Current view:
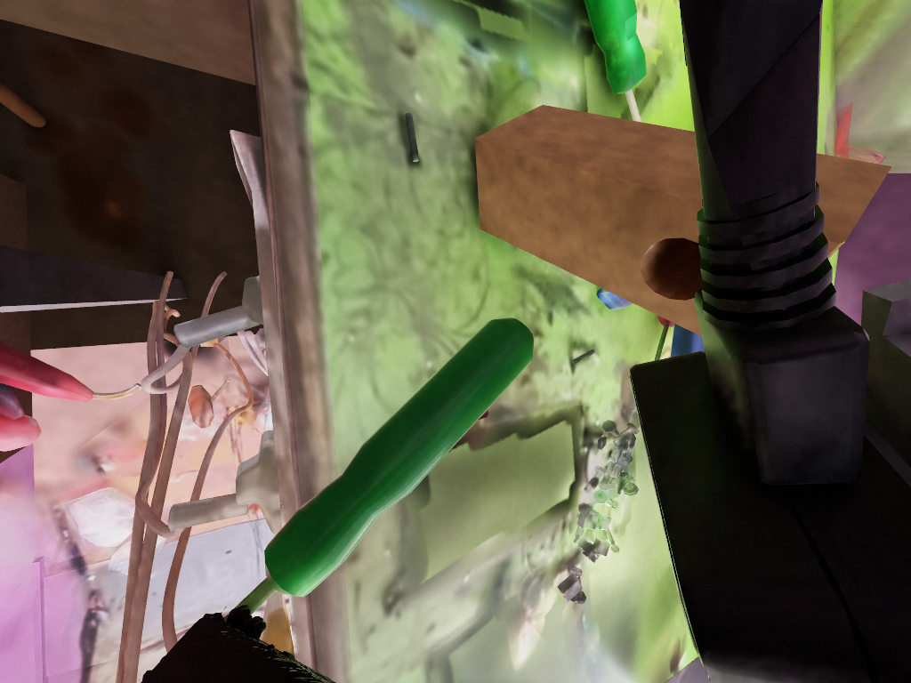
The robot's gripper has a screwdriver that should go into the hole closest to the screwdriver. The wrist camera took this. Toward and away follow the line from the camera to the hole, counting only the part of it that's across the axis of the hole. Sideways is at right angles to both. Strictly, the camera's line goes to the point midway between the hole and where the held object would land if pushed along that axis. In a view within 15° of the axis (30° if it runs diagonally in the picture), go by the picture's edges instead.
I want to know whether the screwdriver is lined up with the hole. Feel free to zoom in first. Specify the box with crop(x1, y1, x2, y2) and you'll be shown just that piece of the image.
crop(340, 120, 830, 610)
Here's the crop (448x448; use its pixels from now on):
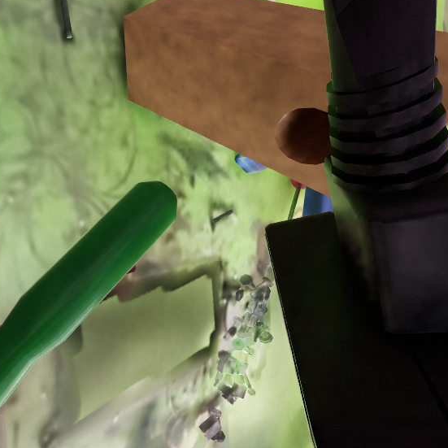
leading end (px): (164, 192)
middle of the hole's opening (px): (306, 137)
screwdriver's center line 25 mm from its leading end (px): (110, 247)
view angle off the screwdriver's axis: 64 degrees
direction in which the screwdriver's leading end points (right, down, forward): [0.70, -0.66, 0.28]
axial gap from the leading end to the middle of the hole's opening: 3.5 cm
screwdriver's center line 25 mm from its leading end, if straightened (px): (107, 241)
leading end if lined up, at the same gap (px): (238, 208)
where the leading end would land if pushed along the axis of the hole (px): (228, 137)
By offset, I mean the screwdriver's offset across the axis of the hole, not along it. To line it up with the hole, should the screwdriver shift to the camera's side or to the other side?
the camera's side
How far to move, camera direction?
19 mm toward the camera.
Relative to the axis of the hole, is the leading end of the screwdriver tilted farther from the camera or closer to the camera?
closer
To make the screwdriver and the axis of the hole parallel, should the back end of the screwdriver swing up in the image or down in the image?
up
